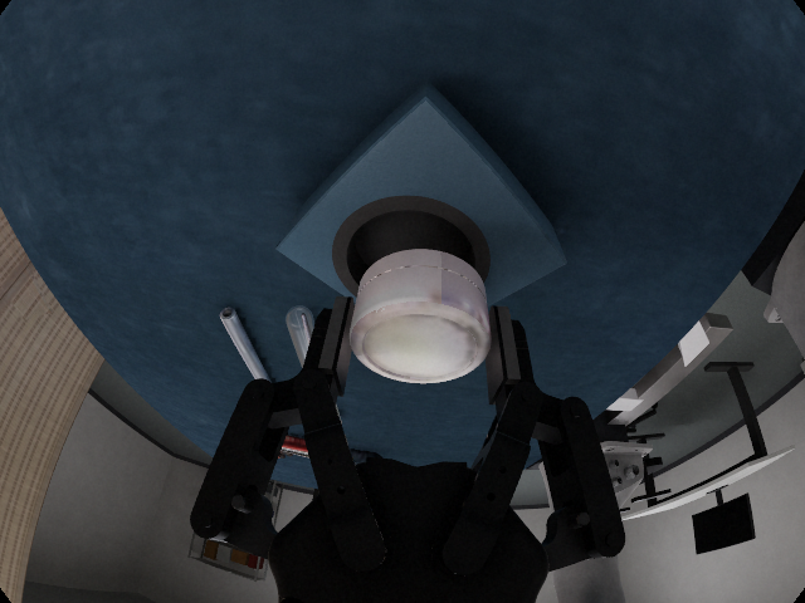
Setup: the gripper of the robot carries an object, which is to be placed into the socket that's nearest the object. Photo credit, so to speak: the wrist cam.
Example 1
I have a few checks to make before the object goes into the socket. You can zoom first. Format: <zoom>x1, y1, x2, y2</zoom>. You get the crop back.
<zoom>300, 140, 550, 390</zoom>
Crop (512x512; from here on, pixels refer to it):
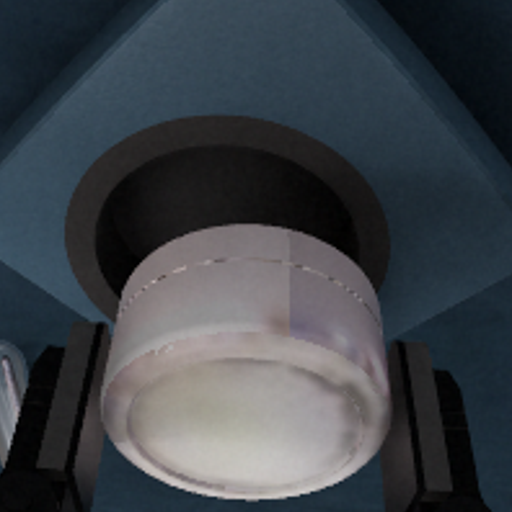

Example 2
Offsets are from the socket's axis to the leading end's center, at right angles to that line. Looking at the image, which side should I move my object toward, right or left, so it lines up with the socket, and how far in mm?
Left, 7 mm

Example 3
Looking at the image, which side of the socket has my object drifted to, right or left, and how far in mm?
Right, 7 mm
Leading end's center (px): (249, 320)
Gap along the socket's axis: 15 mm
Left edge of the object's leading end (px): (122, 311)
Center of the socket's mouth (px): (225, 257)

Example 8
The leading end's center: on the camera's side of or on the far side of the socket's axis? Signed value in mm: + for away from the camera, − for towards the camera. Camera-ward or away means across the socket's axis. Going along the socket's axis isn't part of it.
6

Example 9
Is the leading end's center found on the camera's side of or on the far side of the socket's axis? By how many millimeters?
6 mm to the far side
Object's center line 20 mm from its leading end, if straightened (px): (245, 389)
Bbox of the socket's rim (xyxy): [94, 145, 358, 344]
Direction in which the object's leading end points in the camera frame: [0.07, -0.74, 0.67]
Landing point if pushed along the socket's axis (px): (252, 276)
